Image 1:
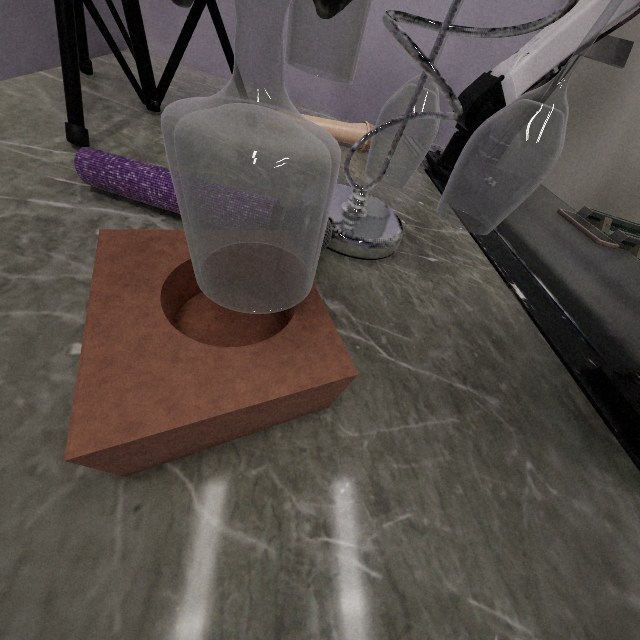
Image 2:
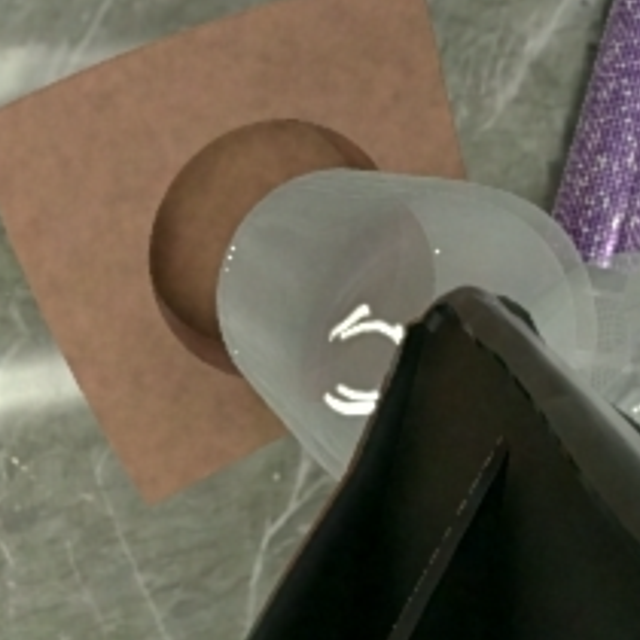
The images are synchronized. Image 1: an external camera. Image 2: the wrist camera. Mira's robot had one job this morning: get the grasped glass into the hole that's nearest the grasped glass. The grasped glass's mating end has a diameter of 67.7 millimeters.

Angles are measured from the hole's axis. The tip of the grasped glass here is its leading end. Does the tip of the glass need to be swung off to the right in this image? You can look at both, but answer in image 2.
Yes.
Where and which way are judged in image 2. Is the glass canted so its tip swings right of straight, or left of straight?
Left
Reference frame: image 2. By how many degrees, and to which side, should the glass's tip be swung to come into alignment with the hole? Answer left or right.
4 degrees, right
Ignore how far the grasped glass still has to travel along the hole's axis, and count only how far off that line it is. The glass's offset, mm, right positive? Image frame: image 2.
13.4 mm
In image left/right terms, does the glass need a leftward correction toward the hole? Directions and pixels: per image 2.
Yes
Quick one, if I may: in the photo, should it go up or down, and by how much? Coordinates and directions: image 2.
Up, 13.0 mm
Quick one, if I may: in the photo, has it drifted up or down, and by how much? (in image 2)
Down, 13.0 mm
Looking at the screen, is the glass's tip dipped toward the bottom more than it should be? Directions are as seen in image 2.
Yes
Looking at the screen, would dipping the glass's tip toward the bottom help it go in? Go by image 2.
No
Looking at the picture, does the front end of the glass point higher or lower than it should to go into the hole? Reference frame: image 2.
lower
